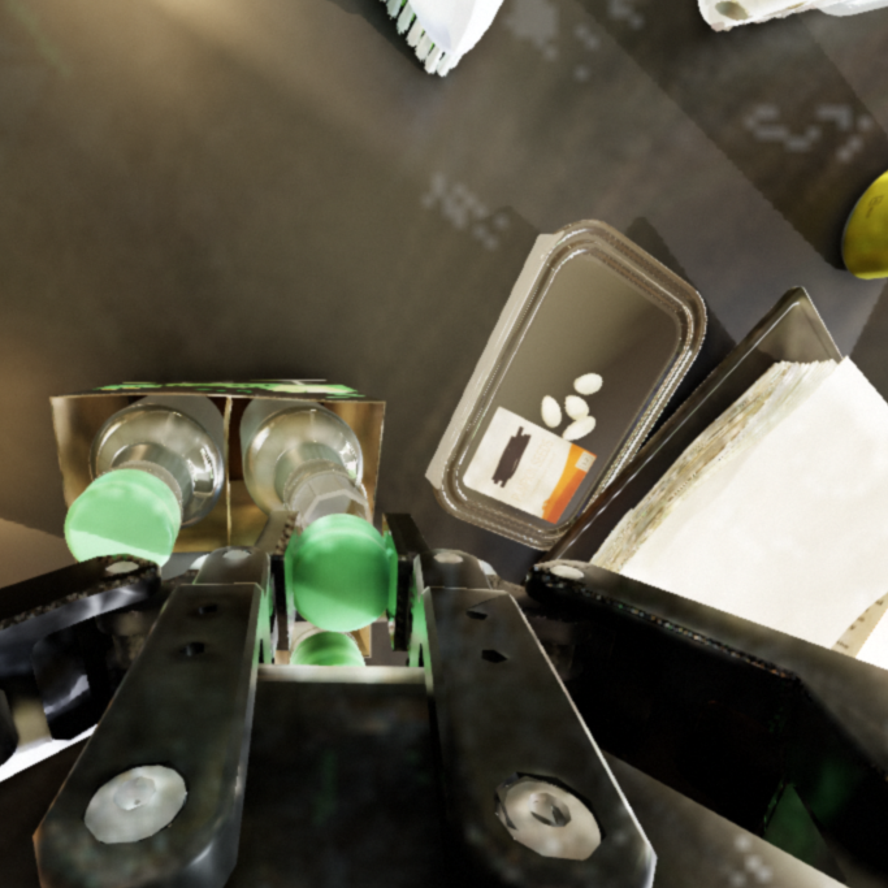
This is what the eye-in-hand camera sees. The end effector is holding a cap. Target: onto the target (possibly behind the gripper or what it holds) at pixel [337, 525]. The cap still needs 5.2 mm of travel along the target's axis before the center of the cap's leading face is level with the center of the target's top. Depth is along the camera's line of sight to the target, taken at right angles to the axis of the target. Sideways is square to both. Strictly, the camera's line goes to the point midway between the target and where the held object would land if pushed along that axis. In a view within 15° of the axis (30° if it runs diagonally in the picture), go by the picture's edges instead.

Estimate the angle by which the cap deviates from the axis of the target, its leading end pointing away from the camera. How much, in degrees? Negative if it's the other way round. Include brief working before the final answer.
Leading end at (340, 559)
10 mm back along its center line: (340, 572)
If it were straight, that would be at (348, 575)
The difference has a component of 5.5 px nearer to the camera
At about 3.53 px/mm, that's 5.5 / 3.53 = 1.6 mm
Its tail end leans asin(1.6 / 10) = 9° that way, so its leading end points further from the camera
Answer: +9
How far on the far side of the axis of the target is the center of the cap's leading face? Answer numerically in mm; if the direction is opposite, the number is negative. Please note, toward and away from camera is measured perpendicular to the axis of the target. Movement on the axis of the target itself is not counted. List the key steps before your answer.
Leading end at (340, 559), target at (337, 525)
Gap along the axis ≈ 5.2 mm
Pushed straight on, it lands at (336, 551)
Its miss has a component of 22.3 px further from the camera
Scale that way ≈ 3.32 px/mm
Offset = 22.3 / 3.32 = 6.7 mm
Answer: +6.7
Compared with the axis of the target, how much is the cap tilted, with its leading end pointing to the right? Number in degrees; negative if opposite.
+8
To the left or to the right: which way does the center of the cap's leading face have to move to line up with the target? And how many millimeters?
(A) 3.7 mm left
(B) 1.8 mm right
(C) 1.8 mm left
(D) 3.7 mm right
D
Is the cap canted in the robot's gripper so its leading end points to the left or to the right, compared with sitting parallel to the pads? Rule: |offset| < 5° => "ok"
ok
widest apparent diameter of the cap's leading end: 94 px
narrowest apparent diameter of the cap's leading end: 88 px
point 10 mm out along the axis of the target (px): (345, 538)
